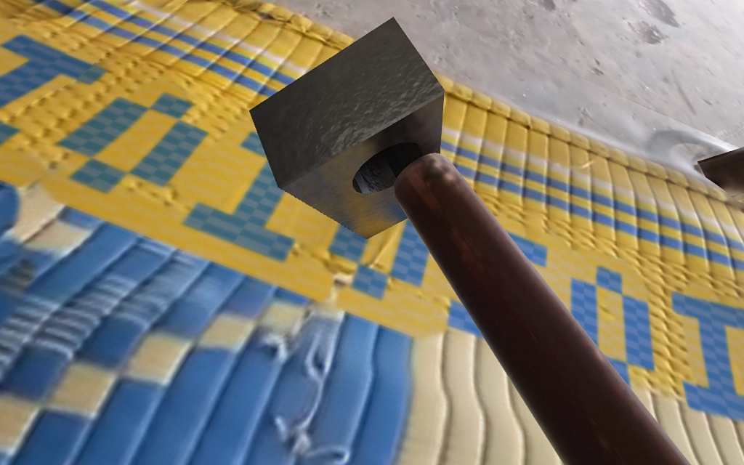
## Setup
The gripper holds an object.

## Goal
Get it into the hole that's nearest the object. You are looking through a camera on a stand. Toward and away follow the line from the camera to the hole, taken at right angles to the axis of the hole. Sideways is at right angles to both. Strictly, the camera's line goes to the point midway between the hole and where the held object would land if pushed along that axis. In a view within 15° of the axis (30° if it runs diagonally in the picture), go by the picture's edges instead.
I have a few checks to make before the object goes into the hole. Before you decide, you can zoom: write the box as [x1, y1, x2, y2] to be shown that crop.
[250, 60, 610, 420]
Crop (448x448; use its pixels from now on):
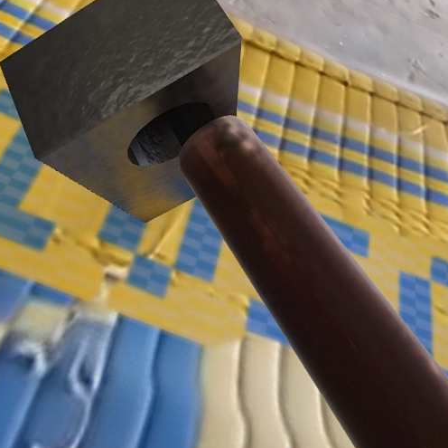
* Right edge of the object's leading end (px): (242, 120)
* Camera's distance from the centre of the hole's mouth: 8.2 cm
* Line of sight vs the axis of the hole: 63°
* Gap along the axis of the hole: 4 mm
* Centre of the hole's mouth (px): (171, 137)
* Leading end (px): (209, 143)
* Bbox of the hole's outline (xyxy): [127, 102, 215, 165]
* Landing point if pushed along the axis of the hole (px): (203, 133)
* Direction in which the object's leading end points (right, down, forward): [-0.45, -0.82, 0.35]
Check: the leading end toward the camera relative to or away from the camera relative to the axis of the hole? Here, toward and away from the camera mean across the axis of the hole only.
Away
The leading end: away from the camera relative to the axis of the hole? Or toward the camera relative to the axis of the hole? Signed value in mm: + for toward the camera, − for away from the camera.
-8
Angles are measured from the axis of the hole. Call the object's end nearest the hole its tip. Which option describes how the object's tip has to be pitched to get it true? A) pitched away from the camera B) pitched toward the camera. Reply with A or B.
B
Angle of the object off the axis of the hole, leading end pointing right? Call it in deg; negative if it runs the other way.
-4
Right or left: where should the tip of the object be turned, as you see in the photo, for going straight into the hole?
right
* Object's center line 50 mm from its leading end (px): (325, 308)
